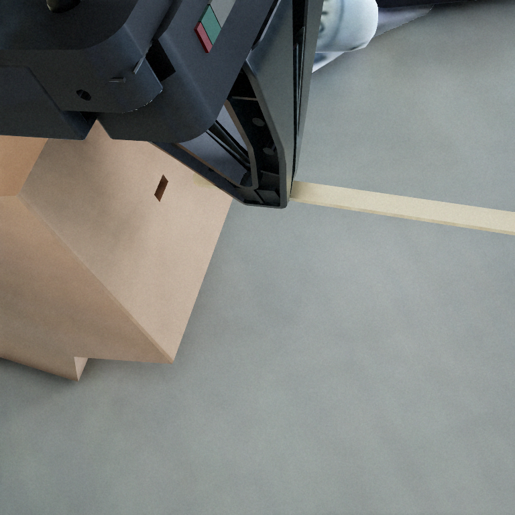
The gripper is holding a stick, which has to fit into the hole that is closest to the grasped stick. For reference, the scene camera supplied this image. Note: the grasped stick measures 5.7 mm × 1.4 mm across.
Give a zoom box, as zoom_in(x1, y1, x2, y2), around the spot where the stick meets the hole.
zoom_in(120, 130, 220, 230)
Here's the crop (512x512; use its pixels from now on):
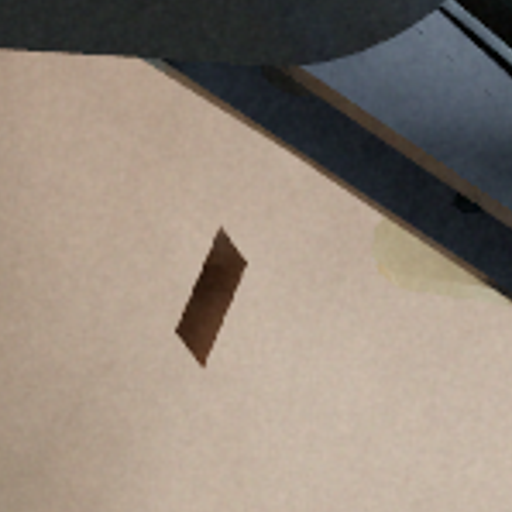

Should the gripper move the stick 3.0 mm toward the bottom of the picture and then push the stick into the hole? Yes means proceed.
No. Tilt the stick's back end 10° toward the top of the picture and 4° toward the viewer, pivoting on its leading end. Then make that move, and slide it straight in.
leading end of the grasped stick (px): (378, 235)
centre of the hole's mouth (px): (211, 297)
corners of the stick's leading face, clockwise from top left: (391, 193), (398, 209), (365, 277), (357, 261)
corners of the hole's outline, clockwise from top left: (220, 225), (247, 263), (203, 369), (175, 331)
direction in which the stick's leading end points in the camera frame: [-0.91, -0.17, 0.38]

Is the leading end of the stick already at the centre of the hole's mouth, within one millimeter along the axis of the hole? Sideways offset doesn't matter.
no
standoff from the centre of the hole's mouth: 11.1 mm
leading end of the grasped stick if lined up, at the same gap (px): (379, 289)
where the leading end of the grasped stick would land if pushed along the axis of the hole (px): (210, 243)
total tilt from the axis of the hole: 11°
